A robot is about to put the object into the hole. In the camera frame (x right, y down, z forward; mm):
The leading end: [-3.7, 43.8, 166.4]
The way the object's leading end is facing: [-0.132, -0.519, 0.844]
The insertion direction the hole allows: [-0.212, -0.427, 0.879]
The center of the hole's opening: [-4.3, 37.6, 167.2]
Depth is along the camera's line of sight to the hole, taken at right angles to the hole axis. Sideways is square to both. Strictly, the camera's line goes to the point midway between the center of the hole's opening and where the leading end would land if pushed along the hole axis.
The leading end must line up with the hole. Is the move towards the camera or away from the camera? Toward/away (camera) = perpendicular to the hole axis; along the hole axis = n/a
Towards
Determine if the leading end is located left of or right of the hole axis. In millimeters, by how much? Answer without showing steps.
1 mm left
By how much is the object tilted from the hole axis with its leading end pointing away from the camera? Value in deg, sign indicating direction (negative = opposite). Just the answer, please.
-5
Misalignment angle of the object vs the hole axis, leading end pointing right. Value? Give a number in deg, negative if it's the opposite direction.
6
